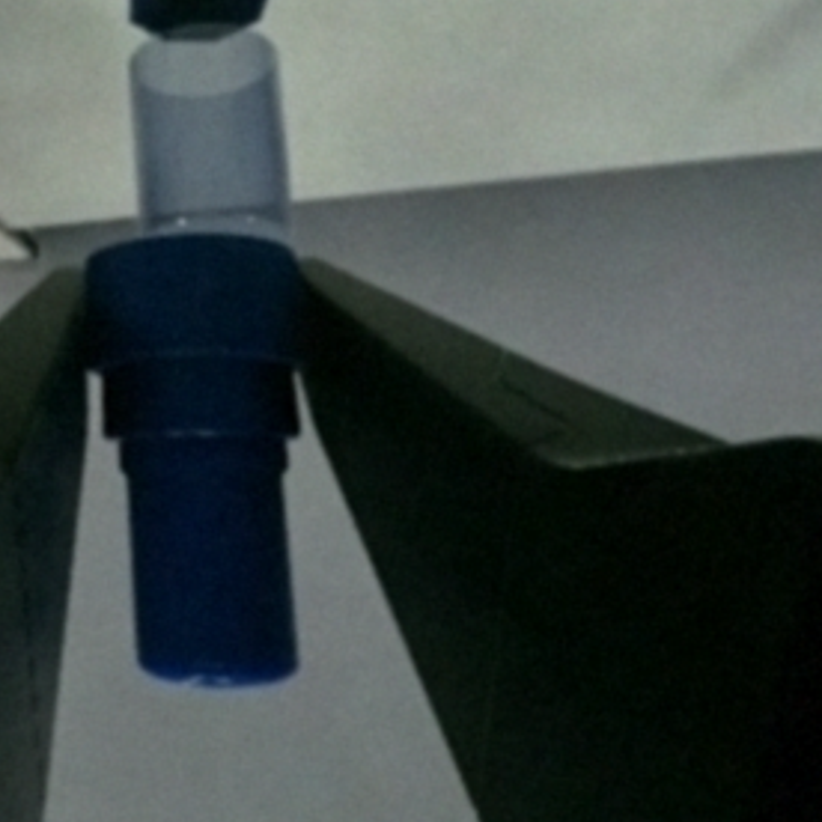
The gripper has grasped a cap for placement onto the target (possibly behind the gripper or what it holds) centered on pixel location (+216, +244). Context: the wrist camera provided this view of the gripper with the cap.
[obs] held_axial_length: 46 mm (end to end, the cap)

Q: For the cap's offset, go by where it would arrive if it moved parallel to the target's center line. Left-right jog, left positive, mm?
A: -3.9 mm
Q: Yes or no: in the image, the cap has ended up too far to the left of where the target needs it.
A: Yes
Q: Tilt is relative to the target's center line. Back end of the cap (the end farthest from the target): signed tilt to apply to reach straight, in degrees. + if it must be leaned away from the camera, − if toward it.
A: -1.8°
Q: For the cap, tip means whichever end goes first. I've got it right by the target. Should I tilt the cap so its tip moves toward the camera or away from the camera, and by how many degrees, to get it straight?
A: Tip away from the camera, 1.8°
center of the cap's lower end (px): (187, 261)
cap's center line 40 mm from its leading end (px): (213, 616)
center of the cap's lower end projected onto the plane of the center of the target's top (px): (186, 241)
